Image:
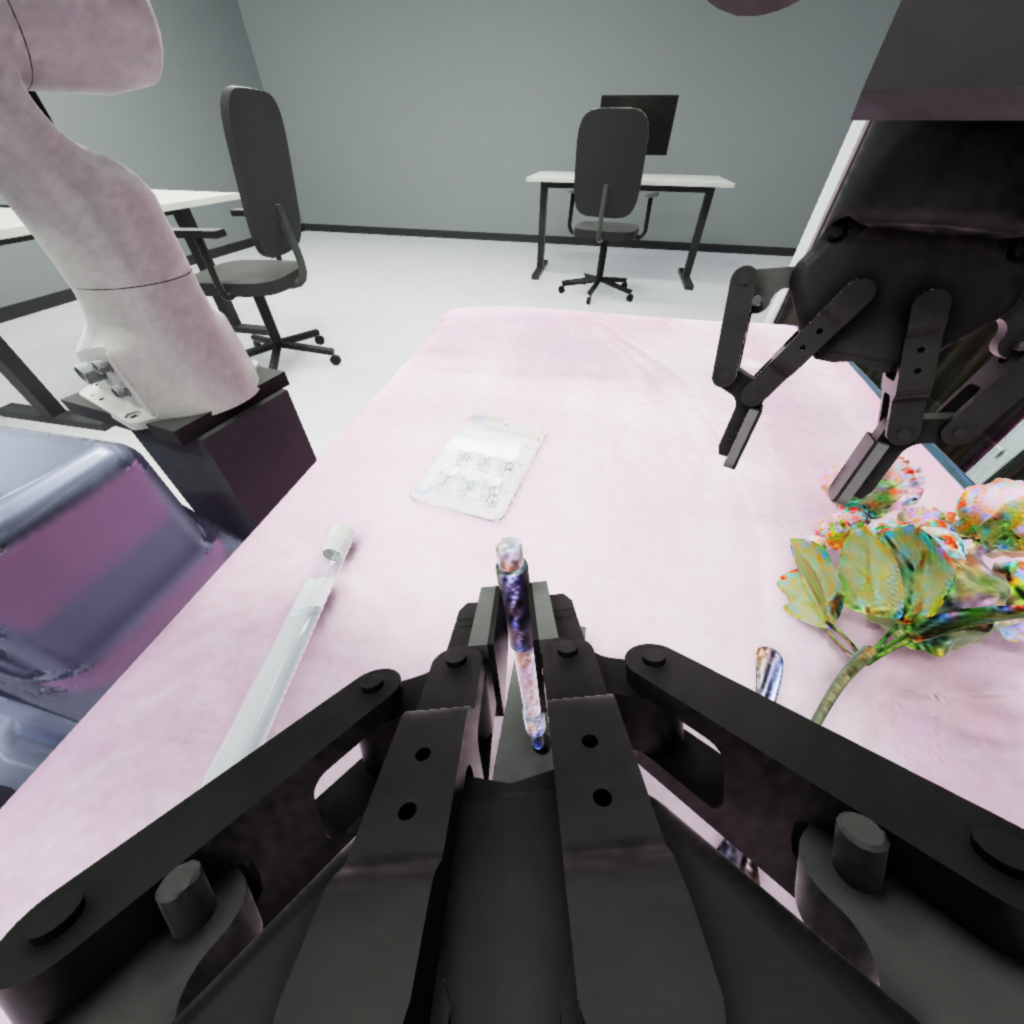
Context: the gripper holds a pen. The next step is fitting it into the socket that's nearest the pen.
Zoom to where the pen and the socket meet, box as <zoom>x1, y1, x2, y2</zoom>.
<zoom>470, 690, 570, 790</zoom>
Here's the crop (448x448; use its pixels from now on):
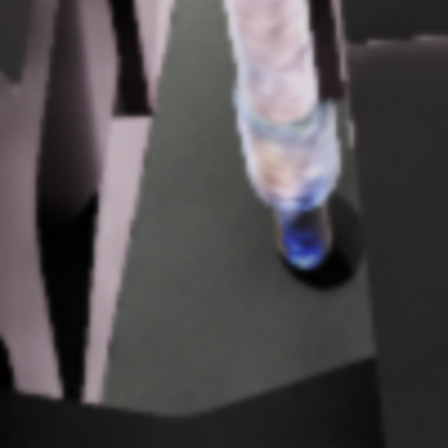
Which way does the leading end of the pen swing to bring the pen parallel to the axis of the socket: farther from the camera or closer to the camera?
farther
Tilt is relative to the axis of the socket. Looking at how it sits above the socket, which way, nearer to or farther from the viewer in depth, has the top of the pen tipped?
Away from the viewer
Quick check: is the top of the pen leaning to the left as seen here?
Yes.
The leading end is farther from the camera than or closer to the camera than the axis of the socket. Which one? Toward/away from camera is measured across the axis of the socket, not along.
closer
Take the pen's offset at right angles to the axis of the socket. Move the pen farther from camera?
Yes
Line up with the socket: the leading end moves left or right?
right
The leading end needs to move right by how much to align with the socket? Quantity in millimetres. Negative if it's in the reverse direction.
1.6
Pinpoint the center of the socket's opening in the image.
[321, 238]
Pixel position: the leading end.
[305, 243]
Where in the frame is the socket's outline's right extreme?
[364, 252]
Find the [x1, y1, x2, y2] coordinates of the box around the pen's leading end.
[280, 216, 331, 271]
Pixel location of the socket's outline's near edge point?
[311, 288]
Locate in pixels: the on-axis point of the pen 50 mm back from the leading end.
[272, 23]
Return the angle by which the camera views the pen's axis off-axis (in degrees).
22.6°
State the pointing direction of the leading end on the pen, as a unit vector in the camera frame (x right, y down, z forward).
[0.11, 0.80, 0.59]
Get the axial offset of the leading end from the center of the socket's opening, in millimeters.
7.3 mm
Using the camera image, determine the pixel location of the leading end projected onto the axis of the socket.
[324, 220]
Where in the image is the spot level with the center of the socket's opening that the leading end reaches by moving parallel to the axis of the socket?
[302, 261]
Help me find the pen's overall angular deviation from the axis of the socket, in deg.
10.2°
